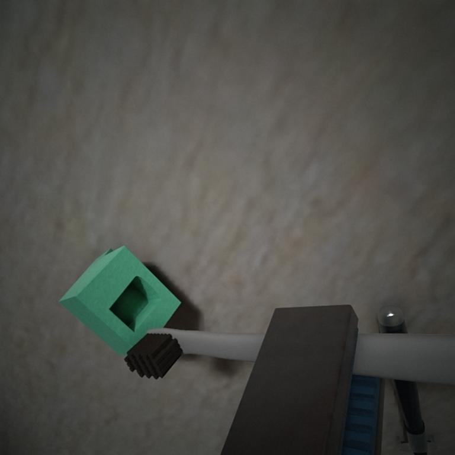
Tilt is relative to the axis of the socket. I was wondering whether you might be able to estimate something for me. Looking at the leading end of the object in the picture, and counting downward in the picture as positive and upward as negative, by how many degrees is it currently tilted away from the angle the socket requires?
-2.5°

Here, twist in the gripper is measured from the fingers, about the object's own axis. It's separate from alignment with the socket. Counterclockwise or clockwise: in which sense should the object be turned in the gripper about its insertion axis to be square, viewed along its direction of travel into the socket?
Counterclockwise

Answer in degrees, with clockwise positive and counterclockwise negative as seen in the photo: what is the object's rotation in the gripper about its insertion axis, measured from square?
+15.5°

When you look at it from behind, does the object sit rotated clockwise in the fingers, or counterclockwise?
clockwise

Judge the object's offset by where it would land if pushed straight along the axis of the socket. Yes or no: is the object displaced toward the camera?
Yes

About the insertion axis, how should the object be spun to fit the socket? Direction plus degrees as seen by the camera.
CCW 13.9°

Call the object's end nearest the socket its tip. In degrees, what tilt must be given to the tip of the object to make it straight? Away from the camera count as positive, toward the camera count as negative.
+13.5°

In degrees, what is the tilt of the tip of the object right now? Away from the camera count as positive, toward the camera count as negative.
-13.5°

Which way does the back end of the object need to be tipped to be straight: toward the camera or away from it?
The back end needs to be tipped toward the camera.

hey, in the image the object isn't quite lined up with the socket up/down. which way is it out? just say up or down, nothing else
down

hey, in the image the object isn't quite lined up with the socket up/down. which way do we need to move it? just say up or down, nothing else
up

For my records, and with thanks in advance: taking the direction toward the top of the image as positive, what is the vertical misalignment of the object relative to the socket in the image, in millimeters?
-20.8 mm
